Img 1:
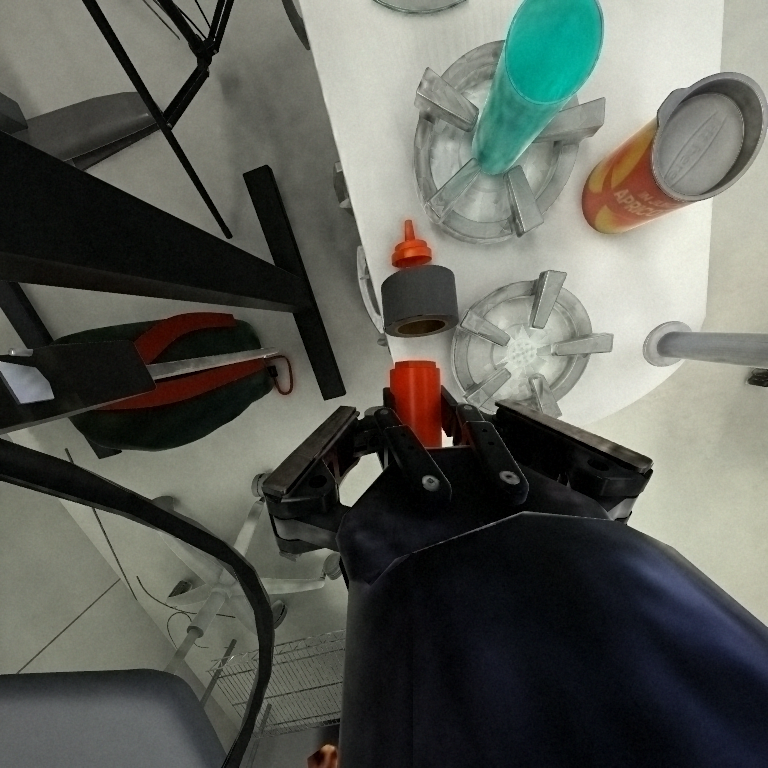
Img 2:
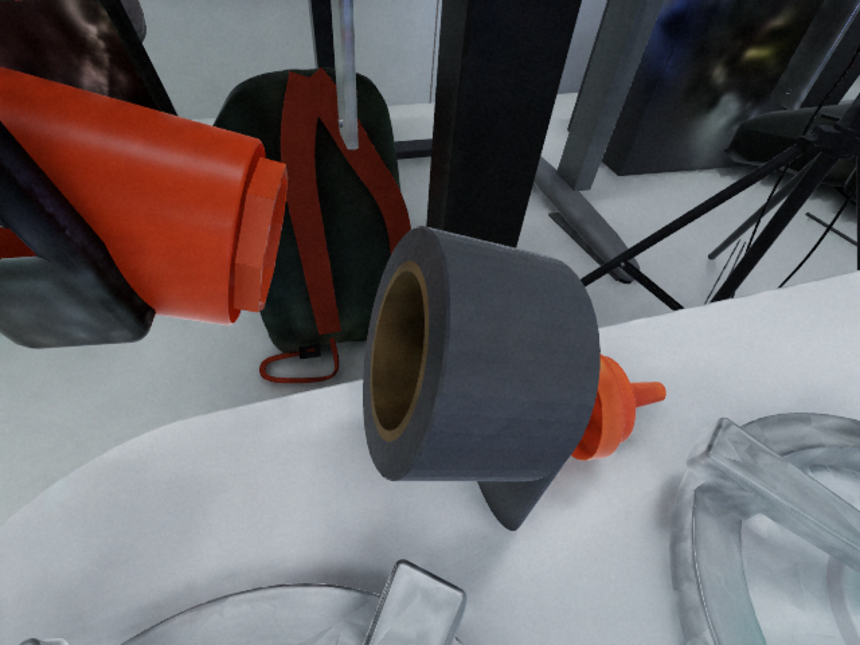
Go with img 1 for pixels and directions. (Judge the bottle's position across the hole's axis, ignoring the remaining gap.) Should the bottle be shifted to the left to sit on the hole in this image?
No
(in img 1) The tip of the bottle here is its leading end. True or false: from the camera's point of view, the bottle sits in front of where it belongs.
True
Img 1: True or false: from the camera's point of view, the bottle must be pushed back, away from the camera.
True
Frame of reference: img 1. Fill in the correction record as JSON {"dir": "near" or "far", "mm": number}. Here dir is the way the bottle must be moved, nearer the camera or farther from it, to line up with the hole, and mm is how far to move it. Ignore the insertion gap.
{"dir": "far", "mm": 18}
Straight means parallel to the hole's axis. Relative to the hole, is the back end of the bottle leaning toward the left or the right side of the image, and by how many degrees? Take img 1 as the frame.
Toward the left side, 5 degrees
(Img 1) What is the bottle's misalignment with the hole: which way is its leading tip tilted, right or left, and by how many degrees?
Right, 5 degrees
